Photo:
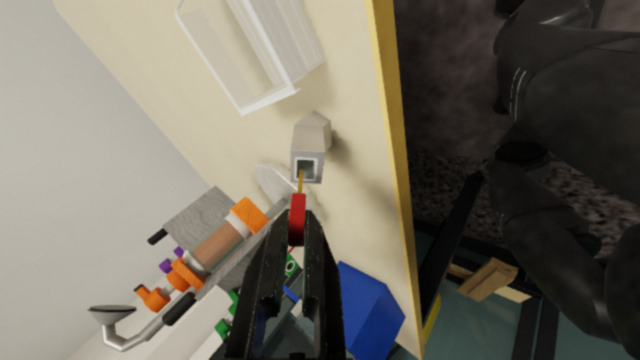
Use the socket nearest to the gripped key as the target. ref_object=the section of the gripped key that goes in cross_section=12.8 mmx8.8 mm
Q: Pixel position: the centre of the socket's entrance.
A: [305, 169]

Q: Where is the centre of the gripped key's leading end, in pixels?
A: [301, 172]

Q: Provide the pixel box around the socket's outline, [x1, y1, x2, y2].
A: [296, 159, 315, 179]

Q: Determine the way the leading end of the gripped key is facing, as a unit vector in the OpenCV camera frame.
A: [-0.01, -0.66, 0.75]

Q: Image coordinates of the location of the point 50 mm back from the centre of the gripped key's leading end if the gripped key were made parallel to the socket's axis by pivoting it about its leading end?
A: [298, 223]

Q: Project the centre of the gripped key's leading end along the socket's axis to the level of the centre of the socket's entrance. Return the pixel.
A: [301, 171]

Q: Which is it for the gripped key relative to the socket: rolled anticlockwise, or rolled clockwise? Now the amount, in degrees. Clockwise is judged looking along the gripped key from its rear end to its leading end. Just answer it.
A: Anticlockwise, 2°

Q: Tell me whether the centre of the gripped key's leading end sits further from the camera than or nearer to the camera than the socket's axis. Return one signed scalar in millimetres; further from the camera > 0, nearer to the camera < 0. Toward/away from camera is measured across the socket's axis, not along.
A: 2.3

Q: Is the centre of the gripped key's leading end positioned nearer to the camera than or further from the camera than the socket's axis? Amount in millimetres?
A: Further, 2.3 mm

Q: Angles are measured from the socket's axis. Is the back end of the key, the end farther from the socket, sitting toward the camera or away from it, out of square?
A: Away from it

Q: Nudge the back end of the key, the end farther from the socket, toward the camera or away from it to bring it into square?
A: Toward the camera

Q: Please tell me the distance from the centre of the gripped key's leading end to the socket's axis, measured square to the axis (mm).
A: 3.9 mm
